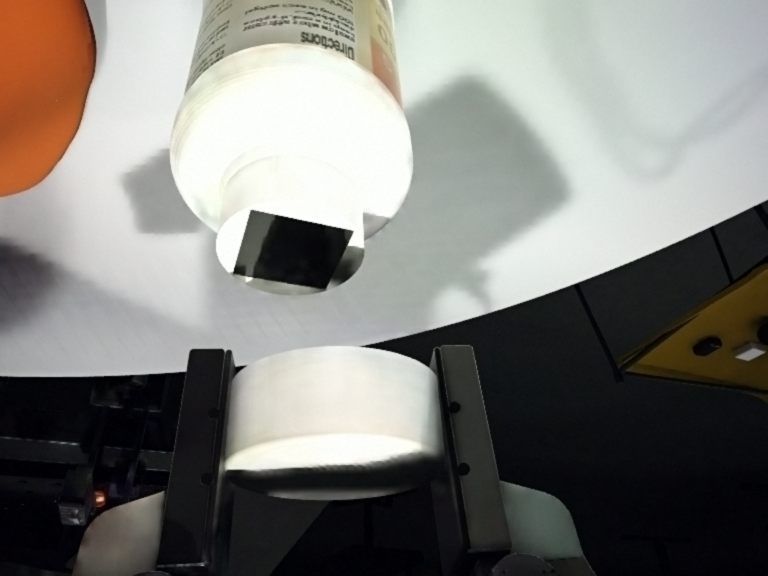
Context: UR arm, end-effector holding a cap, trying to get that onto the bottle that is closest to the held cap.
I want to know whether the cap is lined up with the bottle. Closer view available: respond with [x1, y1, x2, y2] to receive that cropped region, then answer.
[60, 60, 510, 510]
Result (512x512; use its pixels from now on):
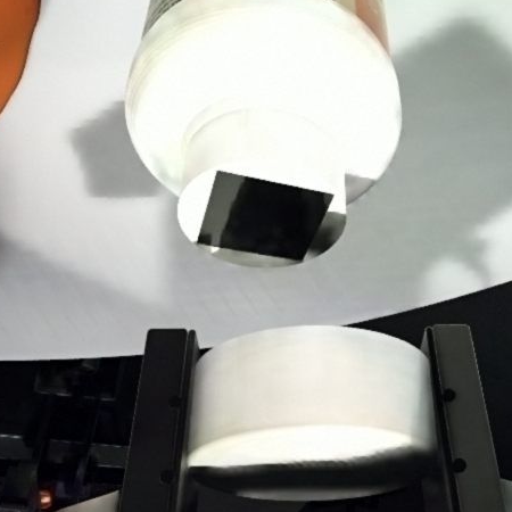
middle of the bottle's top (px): (263, 219)
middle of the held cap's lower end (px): (314, 378)
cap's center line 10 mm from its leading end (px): (314, 437)
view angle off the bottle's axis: 50 degrees
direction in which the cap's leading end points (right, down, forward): [-0.04, -0.84, 0.53]
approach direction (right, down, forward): [-0.06, -0.80, 0.59]
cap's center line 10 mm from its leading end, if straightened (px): (315, 436)
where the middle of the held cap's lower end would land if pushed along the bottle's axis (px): (312, 239)

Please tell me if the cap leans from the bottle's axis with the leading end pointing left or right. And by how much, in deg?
1 degree right

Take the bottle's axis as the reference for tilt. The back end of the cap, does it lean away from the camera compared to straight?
Yes

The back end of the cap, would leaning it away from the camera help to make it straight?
No

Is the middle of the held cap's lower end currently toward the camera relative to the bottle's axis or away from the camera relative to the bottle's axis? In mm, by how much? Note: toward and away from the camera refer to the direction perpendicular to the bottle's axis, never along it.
5.8 mm away
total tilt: 4 degrees
